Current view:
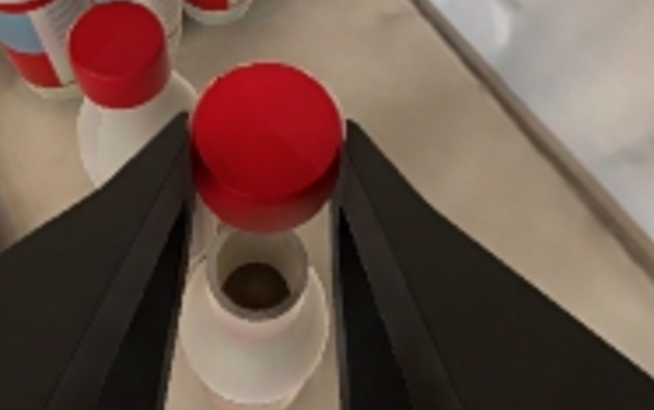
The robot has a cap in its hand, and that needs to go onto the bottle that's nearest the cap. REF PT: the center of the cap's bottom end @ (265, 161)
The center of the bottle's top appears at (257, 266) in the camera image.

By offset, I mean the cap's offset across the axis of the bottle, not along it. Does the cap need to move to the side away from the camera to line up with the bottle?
No
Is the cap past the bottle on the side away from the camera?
Yes
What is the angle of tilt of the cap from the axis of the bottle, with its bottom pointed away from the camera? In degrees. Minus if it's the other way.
1
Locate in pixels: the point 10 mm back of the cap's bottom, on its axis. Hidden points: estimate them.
(266, 137)
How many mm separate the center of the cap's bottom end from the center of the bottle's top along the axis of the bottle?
Hard to tell from nearly end-on: roughly 22 to 38 mm. A look from the side would settle it.
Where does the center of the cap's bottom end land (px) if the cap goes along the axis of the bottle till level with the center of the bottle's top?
(261, 221)
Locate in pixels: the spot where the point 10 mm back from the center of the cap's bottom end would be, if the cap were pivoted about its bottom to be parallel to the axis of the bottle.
(266, 136)
